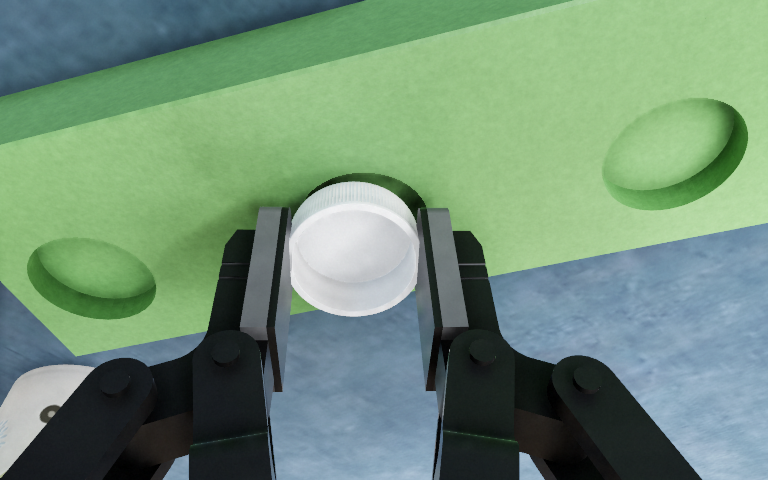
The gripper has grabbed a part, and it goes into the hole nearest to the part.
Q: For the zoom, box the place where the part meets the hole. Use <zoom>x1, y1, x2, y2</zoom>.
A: <zoom>240, 50, 550, 360</zoom>
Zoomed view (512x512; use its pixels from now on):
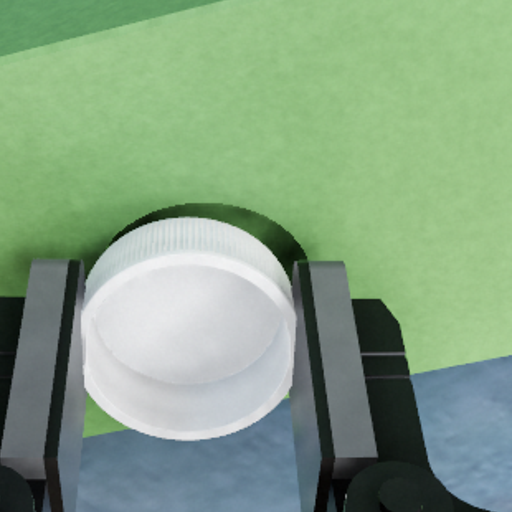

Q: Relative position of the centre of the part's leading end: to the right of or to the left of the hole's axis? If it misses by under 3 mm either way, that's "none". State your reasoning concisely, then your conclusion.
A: Leading end at [188, 302], hole at [203, 287]
Gap along the axis ≈ 3.0 mm
Pushed straight in, it lands at [188, 288]
Its miss has a component of 15.6 px to the left
Scale that way ≈ 6.53 px/mm
Offset = 15.6 / 6.53 = 2.4 mm
So: none

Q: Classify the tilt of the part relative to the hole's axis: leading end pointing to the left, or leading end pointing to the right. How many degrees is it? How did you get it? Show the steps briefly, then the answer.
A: Leading end at [188, 302]
10 mm back along its center line: [188, 340]
If it were straight, that would be at [188, 350]
The difference has a component of 0.4 px to the right
At about 6.93 px/mm, that's 0.4 / 6.93 = 0.1 mm
Its rear end leans asin(0.1 / 10) = 1° that way, so its leading end points to the left
So: Left, 1°

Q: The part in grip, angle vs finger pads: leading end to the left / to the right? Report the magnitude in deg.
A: 0°

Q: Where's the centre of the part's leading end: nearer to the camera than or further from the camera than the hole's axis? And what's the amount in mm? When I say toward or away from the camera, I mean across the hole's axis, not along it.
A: Further, 0.3 mm

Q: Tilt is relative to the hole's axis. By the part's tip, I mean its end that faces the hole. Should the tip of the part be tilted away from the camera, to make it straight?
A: No

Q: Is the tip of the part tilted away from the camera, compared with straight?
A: Yes
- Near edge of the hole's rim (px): [203, 202]
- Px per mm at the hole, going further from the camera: 4.7
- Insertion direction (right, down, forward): [-0.03, -0.70, 0.71]
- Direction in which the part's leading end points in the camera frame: [-0.04, -0.55, 0.83]
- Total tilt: 11°
